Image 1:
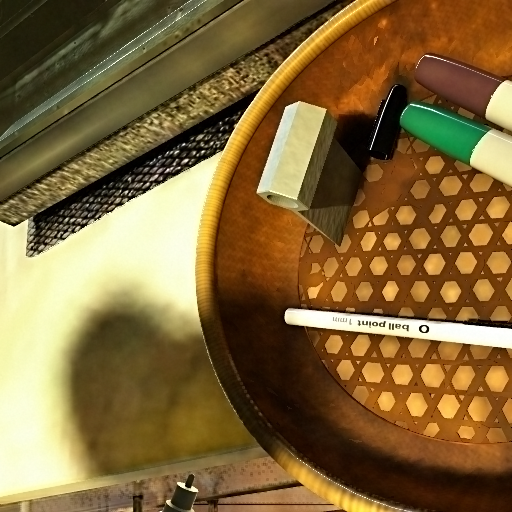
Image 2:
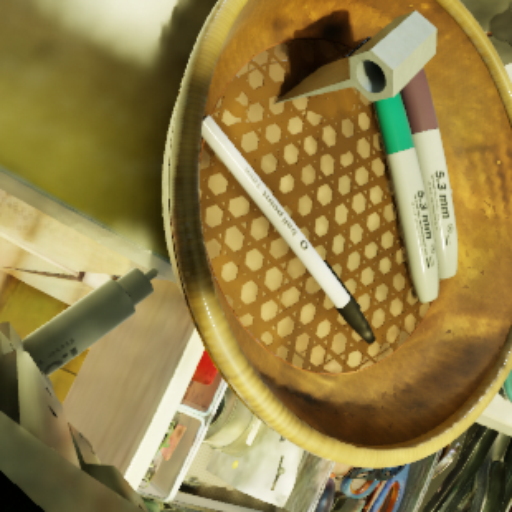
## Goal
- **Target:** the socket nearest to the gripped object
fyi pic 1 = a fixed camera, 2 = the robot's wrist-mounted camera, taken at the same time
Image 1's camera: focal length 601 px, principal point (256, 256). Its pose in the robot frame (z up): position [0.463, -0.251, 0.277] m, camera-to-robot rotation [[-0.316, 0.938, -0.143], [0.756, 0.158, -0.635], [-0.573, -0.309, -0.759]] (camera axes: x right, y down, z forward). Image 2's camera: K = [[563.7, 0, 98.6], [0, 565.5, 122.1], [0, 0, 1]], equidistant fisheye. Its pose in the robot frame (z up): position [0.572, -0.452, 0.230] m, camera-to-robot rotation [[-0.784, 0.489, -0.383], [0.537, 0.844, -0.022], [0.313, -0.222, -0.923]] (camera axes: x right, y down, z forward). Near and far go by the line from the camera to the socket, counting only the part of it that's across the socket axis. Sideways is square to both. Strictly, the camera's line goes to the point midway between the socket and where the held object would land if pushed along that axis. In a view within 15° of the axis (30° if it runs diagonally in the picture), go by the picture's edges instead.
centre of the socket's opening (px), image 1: (282, 201)
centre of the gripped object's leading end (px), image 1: (192, 474)
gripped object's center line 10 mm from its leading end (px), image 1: (183, 498)
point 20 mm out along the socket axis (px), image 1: (268, 244)
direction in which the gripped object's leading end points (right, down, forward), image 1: [0.36, -0.92, 0.15]
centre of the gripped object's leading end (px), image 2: (157, 270)
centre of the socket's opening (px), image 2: (371, 76)
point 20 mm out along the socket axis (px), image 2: (345, 100)
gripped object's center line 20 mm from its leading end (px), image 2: (102, 309)
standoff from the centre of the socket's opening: 120.3 mm
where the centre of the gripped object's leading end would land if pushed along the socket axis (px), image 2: (379, 81)
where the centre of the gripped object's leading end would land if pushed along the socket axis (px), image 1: (284, 199)
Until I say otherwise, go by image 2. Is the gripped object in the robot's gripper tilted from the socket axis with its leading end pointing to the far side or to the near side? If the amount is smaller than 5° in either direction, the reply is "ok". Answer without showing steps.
ok
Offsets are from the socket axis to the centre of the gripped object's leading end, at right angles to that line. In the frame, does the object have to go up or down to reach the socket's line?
It has to go up in the frame.
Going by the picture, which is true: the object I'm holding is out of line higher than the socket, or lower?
lower
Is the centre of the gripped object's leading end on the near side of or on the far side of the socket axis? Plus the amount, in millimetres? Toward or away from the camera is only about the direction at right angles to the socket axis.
1.9 mm to the near side
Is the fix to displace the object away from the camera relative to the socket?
Yes
